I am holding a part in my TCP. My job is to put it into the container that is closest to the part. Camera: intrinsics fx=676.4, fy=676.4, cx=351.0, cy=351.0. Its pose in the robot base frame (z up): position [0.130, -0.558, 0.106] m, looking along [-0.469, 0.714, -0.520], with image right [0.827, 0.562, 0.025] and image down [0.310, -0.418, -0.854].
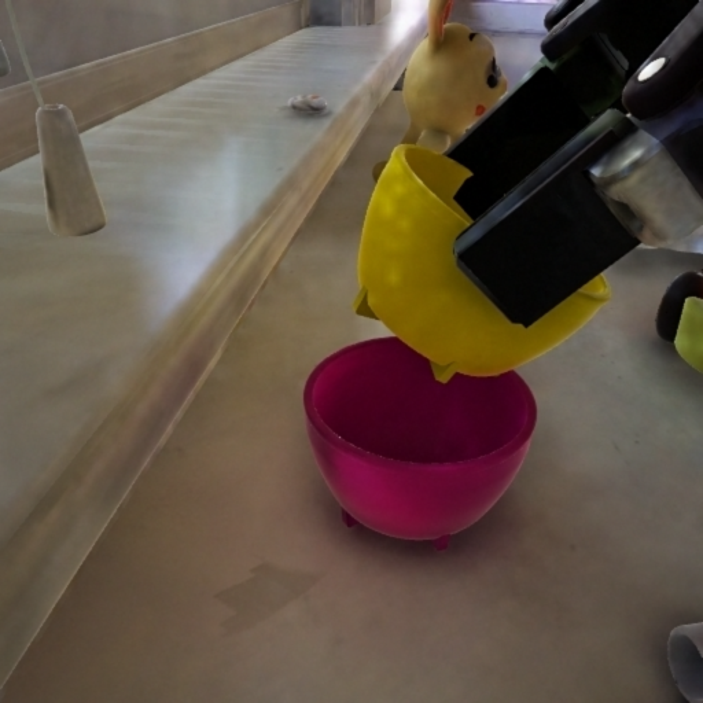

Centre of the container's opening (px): (419, 392)
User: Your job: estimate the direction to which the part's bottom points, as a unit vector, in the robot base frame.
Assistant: [-0.40, -0.27, -0.88]
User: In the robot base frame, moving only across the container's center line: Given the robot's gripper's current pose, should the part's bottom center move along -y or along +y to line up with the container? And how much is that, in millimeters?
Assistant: 5.2 mm -y
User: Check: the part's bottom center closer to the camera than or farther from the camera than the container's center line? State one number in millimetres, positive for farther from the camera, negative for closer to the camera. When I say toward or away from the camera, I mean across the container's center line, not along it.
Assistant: 6.1
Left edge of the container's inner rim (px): (313, 382)
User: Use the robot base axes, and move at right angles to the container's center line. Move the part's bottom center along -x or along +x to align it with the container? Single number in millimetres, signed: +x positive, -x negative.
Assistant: 3.2
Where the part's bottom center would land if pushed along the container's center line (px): (418, 379)
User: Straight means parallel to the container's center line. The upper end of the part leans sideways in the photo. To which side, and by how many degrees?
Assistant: Right, 28°
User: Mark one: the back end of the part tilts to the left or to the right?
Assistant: right
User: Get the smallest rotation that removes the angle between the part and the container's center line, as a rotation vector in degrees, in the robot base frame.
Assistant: [16, -24, 0]
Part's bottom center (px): (422, 329)
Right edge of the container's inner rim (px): (528, 403)
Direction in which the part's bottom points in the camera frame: [-0.50, 0.74, 0.45]
